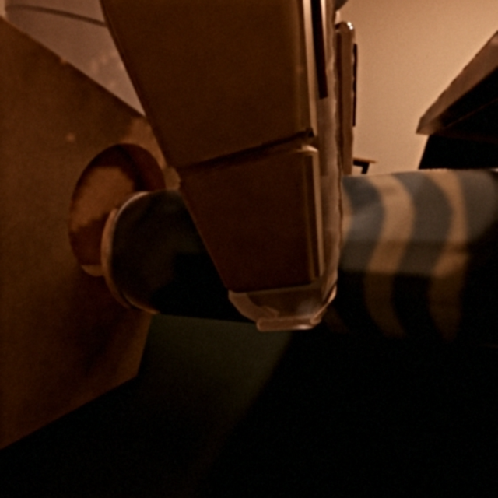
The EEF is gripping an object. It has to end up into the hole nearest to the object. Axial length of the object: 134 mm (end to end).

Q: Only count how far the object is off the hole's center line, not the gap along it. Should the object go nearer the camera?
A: Yes
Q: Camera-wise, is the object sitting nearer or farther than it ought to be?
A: farther
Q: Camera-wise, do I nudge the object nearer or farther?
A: nearer
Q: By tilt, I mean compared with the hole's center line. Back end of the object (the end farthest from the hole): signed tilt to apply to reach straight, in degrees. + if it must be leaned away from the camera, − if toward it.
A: 5°
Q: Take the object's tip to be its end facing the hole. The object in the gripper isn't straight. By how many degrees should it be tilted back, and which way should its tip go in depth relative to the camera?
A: 5°, tip toward the camera
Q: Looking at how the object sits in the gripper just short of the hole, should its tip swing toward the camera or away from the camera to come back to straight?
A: Its tip should swing 5° toward the camera.
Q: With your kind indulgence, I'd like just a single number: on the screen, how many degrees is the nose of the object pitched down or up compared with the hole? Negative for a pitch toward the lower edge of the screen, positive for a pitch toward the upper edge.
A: -14°
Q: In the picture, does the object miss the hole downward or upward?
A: It misses downward in the picture.
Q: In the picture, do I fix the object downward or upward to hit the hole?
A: Fix it upward in the picture.
